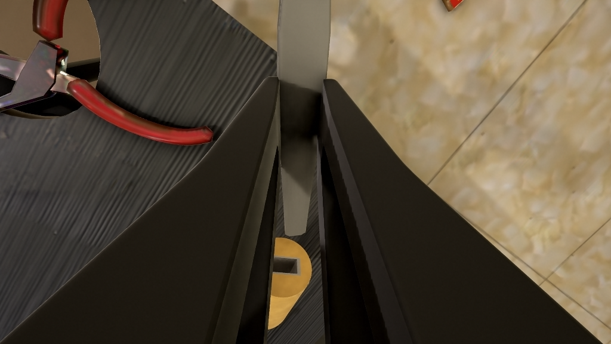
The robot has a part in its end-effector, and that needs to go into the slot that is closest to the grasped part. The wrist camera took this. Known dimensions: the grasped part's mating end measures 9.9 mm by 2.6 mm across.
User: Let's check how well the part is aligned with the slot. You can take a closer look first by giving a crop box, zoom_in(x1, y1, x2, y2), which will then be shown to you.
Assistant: zoom_in(230, 160, 380, 310)
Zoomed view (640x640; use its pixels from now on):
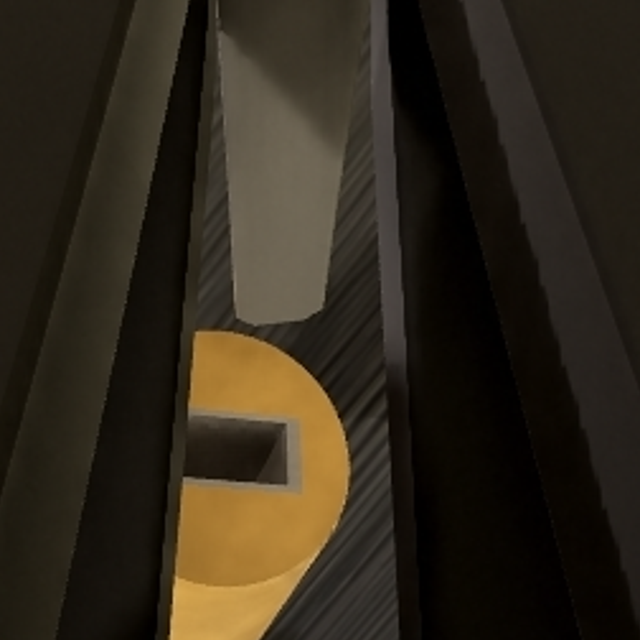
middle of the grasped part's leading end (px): (278, 313)
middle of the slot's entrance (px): (221, 448)
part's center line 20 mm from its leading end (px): (283, 172)
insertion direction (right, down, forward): [-0.27, 0.70, 0.66]
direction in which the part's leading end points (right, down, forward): [-0.05, 0.72, 0.69]
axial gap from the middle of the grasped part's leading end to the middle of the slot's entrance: 23.3 mm
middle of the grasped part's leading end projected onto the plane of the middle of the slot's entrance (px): (224, 432)

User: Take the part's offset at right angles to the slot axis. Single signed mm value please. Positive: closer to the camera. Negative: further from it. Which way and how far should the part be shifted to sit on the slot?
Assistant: 1.7

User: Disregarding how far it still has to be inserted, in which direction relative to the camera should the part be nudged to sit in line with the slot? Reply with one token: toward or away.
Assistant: toward

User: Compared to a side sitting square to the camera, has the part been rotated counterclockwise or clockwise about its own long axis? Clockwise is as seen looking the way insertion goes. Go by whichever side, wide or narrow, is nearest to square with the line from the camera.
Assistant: counterclockwise

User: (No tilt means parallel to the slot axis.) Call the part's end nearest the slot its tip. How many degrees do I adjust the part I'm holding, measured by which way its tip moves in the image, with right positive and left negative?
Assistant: -12°

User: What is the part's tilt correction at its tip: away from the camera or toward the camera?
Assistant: The tip needs 5° toward the camera.

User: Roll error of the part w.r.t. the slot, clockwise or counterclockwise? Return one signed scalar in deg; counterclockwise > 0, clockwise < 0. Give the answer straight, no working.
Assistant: 7

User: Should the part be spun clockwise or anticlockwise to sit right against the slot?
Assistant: clockwise
